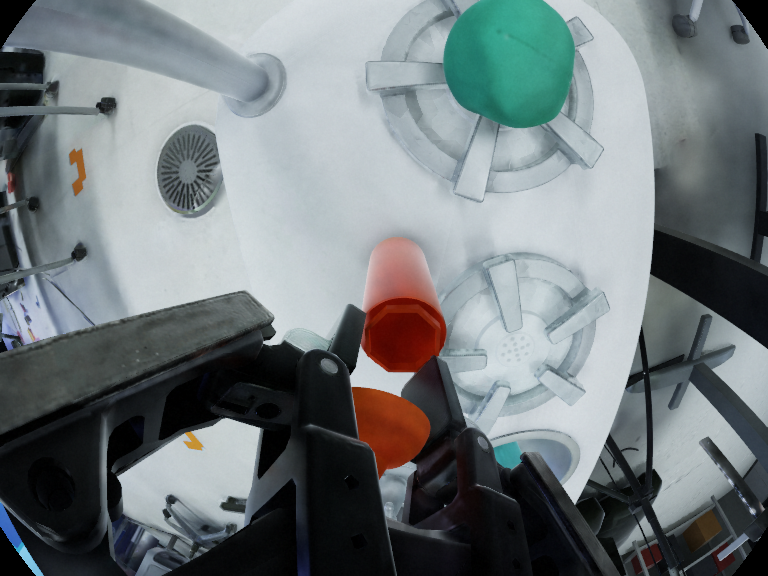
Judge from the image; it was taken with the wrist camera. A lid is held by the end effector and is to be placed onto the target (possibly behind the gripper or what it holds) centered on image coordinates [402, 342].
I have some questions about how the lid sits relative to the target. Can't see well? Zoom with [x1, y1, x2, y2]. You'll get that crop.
[230, 240, 490, 500]
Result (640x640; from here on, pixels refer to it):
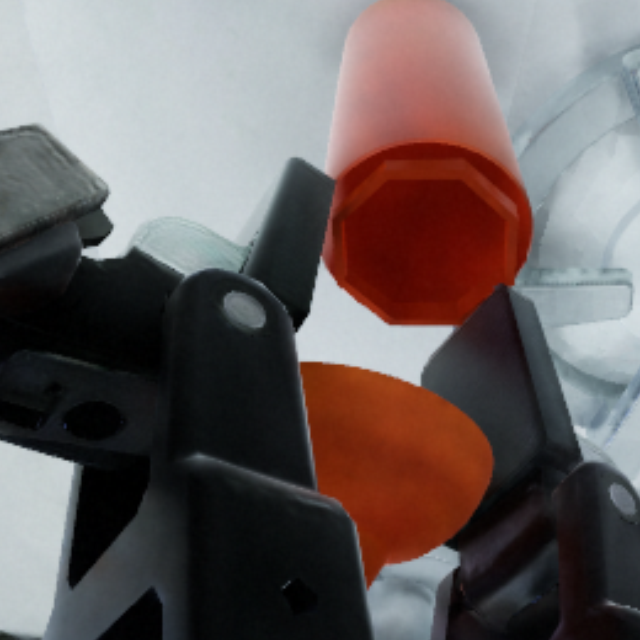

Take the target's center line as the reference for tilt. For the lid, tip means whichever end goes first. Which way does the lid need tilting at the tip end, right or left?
Left

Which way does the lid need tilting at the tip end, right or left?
Left

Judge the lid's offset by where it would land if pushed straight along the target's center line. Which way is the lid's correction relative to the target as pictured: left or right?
Right

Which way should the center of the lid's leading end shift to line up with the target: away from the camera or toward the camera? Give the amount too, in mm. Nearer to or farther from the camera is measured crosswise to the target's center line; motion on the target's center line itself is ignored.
8.9 mm toward

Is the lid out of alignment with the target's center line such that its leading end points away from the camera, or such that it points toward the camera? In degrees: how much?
12 deg toward

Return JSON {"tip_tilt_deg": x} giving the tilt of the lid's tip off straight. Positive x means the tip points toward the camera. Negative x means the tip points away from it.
{"tip_tilt_deg": 12}

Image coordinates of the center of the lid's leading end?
(347, 447)

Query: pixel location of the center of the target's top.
(425, 252)

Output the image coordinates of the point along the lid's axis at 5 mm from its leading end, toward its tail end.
(338, 481)

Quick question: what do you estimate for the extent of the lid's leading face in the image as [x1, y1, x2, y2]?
[208, 355, 493, 517]

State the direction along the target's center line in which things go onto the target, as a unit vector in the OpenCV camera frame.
[0.07, -0.37, 0.93]

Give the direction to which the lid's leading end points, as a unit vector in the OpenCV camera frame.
[0.18, -0.53, 0.83]

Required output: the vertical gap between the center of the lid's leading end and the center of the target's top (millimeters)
32.9

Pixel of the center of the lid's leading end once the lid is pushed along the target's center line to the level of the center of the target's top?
(369, 296)

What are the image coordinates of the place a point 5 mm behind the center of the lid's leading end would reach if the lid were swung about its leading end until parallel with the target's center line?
(343, 477)

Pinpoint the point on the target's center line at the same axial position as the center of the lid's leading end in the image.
(419, 401)
